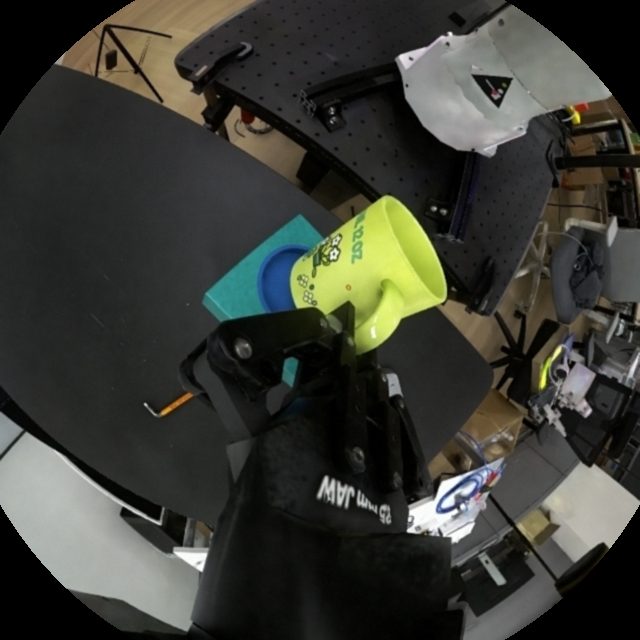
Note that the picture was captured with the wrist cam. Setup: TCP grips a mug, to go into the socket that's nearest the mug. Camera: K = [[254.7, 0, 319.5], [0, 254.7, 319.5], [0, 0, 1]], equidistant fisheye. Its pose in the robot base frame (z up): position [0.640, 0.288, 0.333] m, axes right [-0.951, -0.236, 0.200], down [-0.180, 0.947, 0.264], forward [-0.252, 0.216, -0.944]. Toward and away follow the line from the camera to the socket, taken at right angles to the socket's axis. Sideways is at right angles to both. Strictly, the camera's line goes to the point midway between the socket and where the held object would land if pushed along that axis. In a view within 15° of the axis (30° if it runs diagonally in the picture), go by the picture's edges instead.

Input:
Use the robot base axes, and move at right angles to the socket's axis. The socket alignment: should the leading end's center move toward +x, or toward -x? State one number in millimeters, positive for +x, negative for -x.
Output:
12.1
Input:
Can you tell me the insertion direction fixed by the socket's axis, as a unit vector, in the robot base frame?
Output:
[0.24, 0.50, -0.83]
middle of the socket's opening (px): (303, 288)
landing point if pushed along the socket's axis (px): (313, 303)
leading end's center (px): (326, 296)
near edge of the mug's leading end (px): (299, 315)
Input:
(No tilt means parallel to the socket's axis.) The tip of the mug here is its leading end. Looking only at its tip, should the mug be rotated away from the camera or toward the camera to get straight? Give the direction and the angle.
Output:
Away from the camera, 15°
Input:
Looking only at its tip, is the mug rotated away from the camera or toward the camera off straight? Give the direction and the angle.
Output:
Toward the camera, 15°
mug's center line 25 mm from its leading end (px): (347, 285)
